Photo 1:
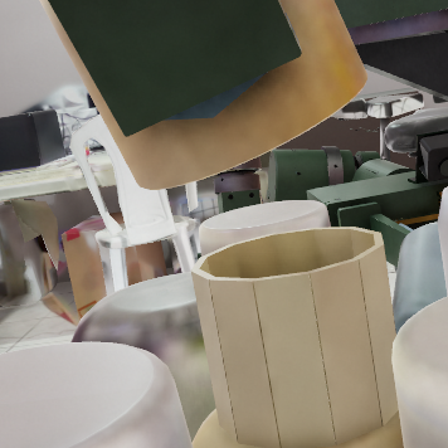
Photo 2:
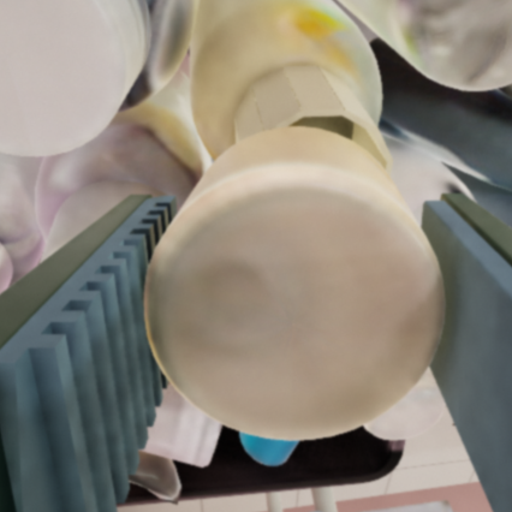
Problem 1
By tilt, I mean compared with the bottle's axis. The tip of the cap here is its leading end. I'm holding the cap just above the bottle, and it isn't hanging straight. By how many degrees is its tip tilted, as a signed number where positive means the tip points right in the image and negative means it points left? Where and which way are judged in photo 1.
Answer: 16°
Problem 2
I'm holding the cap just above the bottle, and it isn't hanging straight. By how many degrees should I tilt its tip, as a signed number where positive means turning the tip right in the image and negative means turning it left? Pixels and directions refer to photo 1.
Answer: -16°
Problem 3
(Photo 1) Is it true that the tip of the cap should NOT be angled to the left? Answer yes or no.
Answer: no
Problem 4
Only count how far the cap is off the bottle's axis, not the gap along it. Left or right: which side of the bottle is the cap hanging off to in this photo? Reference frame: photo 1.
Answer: left
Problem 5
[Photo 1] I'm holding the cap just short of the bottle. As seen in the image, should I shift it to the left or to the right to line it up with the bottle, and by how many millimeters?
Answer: To the right, 2.6 mm
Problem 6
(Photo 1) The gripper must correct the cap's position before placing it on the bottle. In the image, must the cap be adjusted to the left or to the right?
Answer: To the right
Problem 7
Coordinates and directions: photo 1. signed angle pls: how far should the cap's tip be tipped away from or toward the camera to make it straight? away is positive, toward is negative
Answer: -8°
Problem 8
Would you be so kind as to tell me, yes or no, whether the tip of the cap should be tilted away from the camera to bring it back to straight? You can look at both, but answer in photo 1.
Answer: No
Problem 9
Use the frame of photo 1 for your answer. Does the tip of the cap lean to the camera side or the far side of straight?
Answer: It leans to the far side, by 8°.
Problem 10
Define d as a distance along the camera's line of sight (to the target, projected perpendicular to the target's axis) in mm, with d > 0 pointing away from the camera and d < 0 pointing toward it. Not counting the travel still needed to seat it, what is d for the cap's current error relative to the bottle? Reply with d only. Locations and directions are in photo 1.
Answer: -8.5
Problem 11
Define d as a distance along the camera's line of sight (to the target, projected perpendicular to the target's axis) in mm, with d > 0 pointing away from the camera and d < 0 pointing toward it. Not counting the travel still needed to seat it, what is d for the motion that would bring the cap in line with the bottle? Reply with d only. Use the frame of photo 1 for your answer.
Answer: 8.5
